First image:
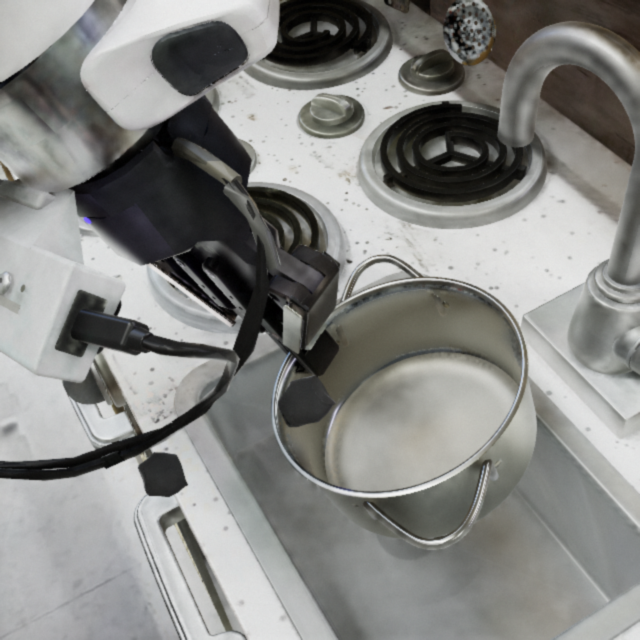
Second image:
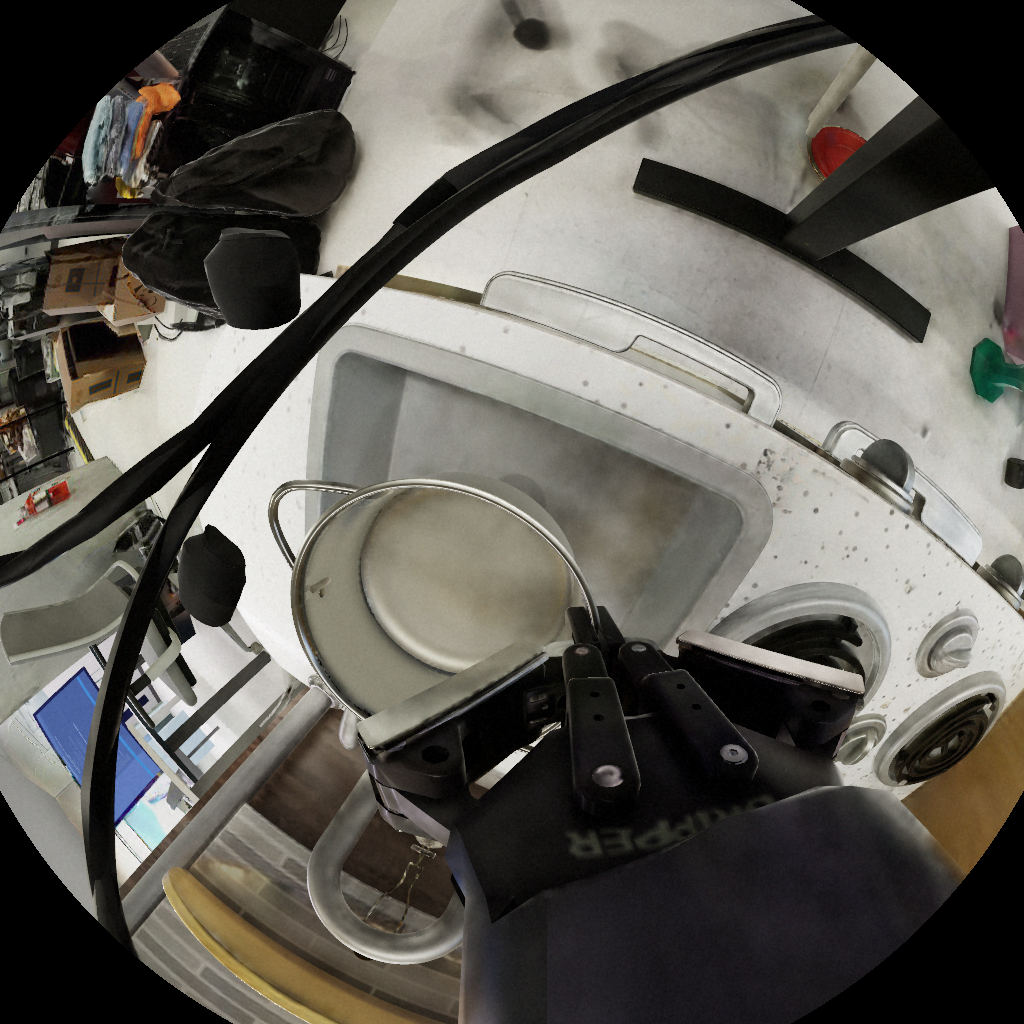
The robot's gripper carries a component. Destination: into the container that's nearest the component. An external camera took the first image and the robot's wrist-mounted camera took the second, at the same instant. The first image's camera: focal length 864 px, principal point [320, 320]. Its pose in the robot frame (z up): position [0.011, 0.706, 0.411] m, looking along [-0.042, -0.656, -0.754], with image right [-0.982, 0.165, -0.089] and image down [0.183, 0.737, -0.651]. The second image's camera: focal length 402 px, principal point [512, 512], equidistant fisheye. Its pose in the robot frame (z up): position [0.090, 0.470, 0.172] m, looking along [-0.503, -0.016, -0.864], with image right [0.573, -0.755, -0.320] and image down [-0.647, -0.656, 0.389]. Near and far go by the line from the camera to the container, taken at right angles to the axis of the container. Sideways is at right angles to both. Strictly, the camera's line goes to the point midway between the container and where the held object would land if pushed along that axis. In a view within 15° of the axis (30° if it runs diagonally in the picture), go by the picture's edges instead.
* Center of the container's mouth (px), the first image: [406, 468]
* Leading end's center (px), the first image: [427, 443]
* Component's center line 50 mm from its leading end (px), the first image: [399, 390]
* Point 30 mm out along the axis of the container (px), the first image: [406, 438]
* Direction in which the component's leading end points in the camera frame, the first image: [0.36, 0.63, 0.69]
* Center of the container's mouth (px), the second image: [480, 550]
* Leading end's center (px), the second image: [464, 581]
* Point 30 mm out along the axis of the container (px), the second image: [456, 579]
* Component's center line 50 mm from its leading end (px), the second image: [439, 630]
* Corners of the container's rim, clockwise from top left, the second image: [335, 346], [753, 512], [608, 713], [317, 567]
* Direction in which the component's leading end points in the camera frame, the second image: [0.10, -0.24, 0.96]
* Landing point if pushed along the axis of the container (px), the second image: [474, 568]
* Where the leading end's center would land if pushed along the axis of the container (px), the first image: [427, 457]
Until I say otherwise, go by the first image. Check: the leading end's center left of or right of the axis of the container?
Right
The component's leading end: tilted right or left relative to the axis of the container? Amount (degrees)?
Right, 16 deg
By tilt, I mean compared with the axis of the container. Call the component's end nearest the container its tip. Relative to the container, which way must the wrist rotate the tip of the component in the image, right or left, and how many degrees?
Left, 16 degrees
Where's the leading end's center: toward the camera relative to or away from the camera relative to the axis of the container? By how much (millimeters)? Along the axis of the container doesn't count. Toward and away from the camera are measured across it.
Away, 7.1 mm
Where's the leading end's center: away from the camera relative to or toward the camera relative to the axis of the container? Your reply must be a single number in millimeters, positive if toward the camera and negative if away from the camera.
-7.1
